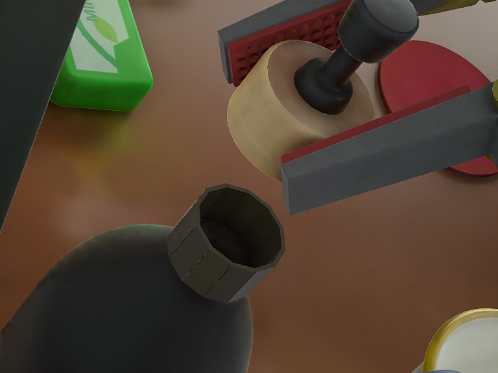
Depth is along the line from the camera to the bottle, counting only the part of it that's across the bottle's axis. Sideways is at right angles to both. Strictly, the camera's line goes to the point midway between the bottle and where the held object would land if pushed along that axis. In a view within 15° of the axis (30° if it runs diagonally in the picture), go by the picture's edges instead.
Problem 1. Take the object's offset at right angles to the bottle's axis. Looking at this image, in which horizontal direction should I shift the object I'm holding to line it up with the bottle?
To the right.
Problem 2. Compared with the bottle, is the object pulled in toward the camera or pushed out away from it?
Pushed out
